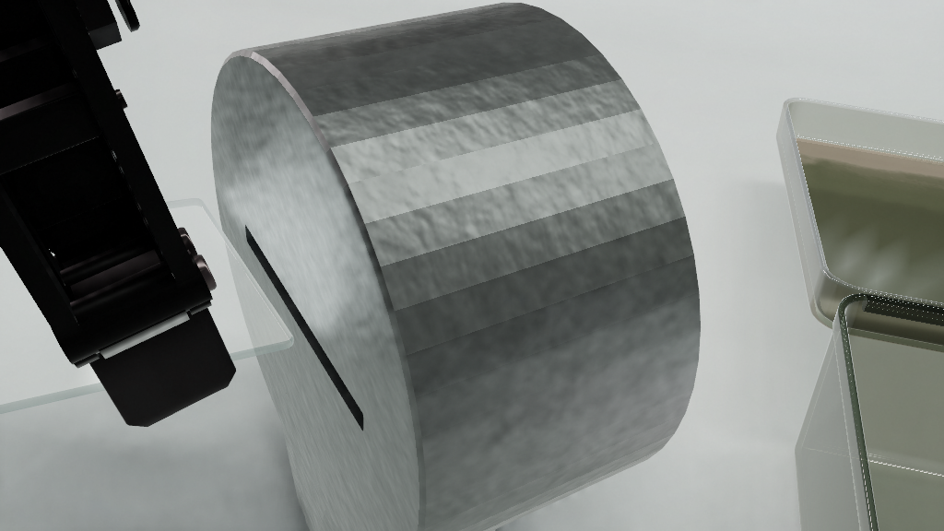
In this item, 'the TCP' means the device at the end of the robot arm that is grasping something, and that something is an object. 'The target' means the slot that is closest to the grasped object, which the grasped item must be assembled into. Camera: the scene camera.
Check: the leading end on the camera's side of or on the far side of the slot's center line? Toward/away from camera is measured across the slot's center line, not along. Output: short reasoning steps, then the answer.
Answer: Leading end at (244, 264), slot at (298, 318)
Gap along the axis ≈ 2.5 mm
Pushed straight in, it lands at (257, 261)
Its miss has a component of 22.8 px away from the camera
Scale that way ≈ 1.31 px/mm
Offset = 22.8 / 1.31 = 17.4 mm
Answer: far side
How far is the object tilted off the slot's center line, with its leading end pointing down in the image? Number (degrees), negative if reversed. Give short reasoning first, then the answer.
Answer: Leading end at (244, 264)
30 mm back along its center line: (77, 294)
If it were straight, that would be at (80, 311)
The difference has a component of 16.3 px up in the image
At about 5.73 px/mm, that's 16.3 / 5.73 = 2.8 mm
Its back end leans asin(2.8 / 30) = 5° that way, so its leading end points down in the image
Answer: 5
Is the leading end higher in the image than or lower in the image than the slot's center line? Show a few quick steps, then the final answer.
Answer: Leading end at (244, 264), slot at (298, 318)
Gap along the axis ≈ 2.5 mm
Pushed straight in, it lands at (257, 261)
Its miss has a component of 66.0 px up in the image
Scale that way ≈ 5.47 px/mm
Offset = 66.0 / 5.47 = 12.1 mm
Answer: higher
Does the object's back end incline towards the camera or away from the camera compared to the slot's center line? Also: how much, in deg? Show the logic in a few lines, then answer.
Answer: If it were straight, the object would be seen about 78° from end-on
It's seen about 73° from end-on
Its back end leans 78 - 73 = 5° towards the camera, so its leading end points away from the camera
Answer: towards, 5°
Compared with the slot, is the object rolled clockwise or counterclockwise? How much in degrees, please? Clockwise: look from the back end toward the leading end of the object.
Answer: counterclockwise, 4°
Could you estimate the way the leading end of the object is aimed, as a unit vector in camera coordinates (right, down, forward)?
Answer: [0.84, -0.17, 0.51]
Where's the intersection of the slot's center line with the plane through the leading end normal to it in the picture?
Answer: (284, 322)
